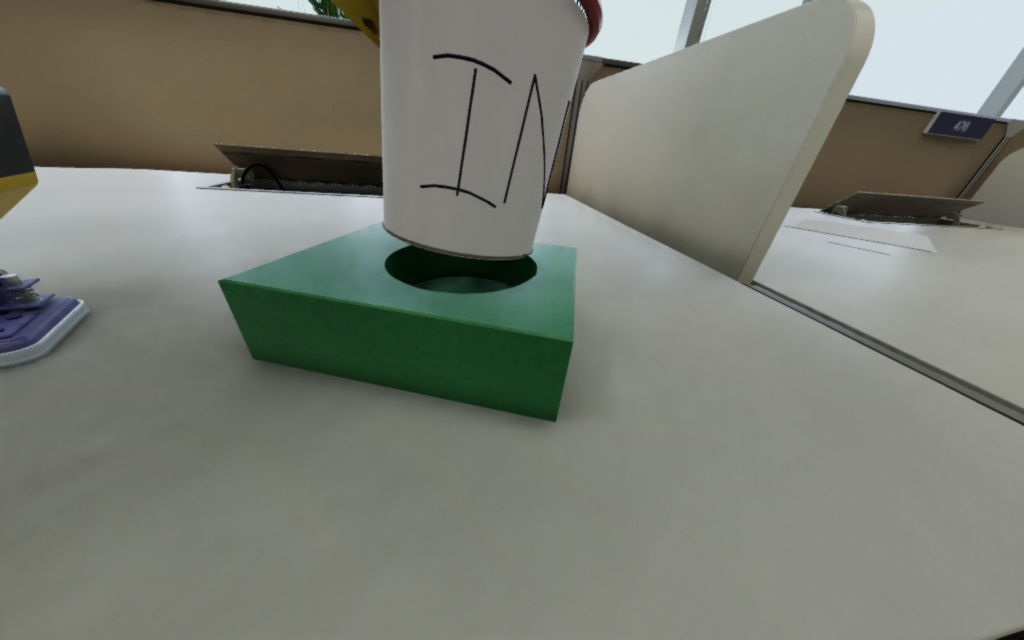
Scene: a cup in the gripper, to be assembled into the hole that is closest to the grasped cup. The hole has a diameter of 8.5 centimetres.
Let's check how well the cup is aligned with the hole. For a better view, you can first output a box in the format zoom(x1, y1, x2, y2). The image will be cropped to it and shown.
zoom(150, 0, 630, 480)
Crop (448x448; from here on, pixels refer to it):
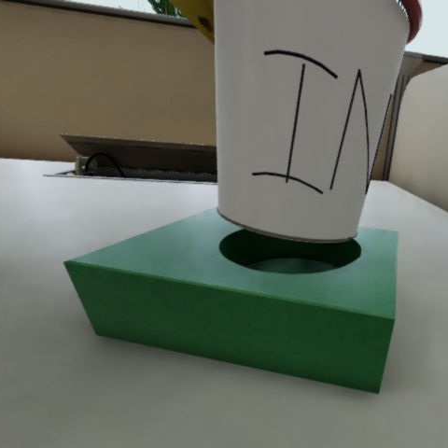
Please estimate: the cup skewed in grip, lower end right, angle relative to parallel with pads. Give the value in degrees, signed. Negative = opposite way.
-2.0
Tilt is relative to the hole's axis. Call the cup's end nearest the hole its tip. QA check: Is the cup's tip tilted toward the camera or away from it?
The tip is tilted 2.3° toward the camera.
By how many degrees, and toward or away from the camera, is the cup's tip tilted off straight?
2.3 degrees, toward the camera.
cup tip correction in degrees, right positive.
7.5
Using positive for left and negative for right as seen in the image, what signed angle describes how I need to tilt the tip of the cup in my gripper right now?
-7.5°
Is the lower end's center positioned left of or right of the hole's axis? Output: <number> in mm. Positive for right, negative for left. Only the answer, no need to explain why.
-1.4
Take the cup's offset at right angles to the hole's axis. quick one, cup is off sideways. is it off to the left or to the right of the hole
to the left
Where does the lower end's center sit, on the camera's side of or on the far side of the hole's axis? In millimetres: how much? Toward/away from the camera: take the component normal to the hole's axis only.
Far side, 0.2 mm
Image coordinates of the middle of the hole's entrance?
(293, 243)
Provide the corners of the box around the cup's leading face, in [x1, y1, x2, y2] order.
[217, 204, 356, 244]
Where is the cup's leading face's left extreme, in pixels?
(218, 209)
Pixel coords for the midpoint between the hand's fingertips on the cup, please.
(244, 54)
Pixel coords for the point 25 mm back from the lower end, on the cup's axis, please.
(296, 176)
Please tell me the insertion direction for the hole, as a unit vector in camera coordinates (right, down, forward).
[-0.08, 0.86, 0.51]
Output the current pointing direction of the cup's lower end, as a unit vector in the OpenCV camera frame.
[-0.20, 0.87, 0.45]
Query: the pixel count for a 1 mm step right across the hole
1.7
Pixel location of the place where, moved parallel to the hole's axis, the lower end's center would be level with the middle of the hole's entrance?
(290, 243)
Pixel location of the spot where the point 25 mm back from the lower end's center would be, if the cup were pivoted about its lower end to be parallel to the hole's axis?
(290, 175)
